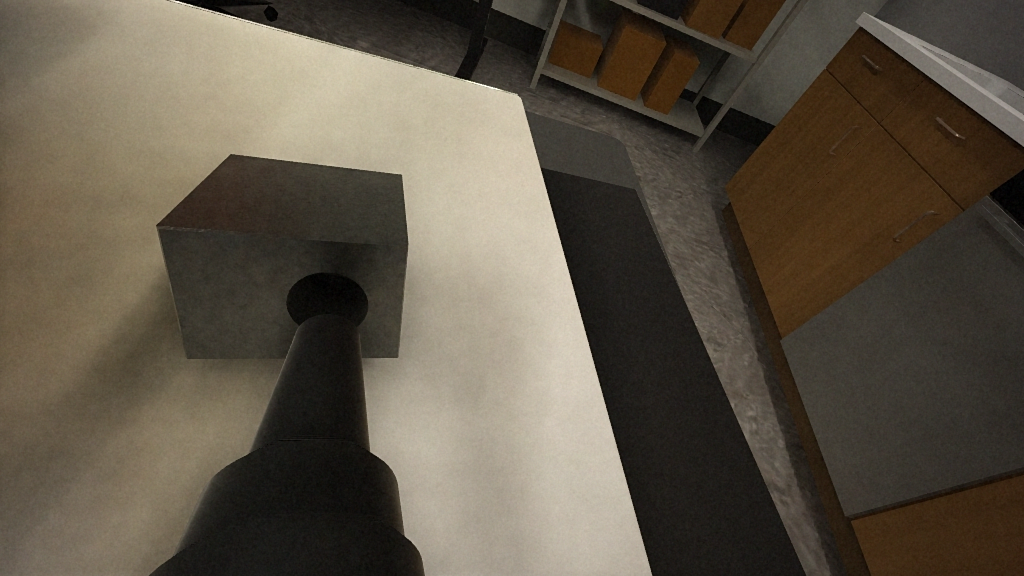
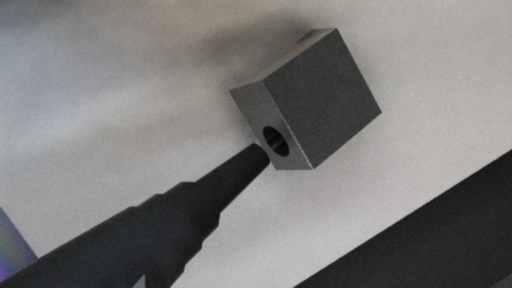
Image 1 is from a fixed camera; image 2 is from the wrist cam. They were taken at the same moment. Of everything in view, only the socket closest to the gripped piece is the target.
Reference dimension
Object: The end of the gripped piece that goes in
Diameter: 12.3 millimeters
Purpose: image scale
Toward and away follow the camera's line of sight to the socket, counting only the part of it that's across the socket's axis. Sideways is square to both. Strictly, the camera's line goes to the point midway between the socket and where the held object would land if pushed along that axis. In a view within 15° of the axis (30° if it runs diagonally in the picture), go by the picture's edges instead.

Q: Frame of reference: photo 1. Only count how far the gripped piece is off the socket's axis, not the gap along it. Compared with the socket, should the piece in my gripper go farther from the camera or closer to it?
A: It should go closer to the camera.
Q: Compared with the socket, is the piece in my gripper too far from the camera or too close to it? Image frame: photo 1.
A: It's too far from the camera.
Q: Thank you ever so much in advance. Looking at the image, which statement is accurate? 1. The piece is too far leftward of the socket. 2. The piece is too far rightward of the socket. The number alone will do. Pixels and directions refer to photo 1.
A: 2
